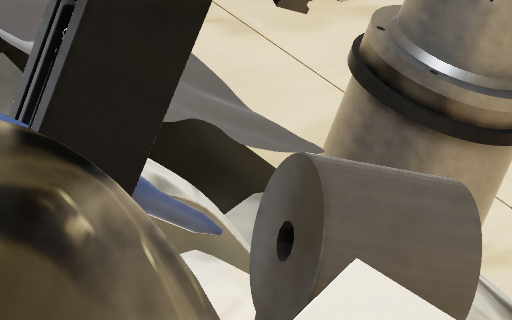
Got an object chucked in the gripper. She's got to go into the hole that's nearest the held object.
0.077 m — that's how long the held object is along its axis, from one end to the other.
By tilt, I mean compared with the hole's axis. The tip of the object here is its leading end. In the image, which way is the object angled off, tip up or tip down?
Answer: Tip down
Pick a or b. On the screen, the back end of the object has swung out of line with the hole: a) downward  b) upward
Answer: b
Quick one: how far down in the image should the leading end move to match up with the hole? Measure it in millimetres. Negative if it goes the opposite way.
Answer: 0
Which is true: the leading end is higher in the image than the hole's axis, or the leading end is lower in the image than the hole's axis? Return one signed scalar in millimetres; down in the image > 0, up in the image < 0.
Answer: 0
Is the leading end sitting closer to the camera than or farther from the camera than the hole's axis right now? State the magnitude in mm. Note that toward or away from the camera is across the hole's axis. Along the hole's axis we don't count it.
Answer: 7 mm closer
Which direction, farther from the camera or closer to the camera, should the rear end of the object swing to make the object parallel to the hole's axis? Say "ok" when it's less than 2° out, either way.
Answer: Farther
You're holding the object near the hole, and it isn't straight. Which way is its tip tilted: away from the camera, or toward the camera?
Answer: away
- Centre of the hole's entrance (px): [285, 241]
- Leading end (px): [220, 232]
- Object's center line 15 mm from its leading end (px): [173, 211]
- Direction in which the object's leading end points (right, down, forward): [0.80, 0.38, 0.46]
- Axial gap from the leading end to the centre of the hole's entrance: 22 mm
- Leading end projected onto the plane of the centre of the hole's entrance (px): [294, 243]
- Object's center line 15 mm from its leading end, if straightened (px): [167, 223]
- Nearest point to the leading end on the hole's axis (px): [211, 229]
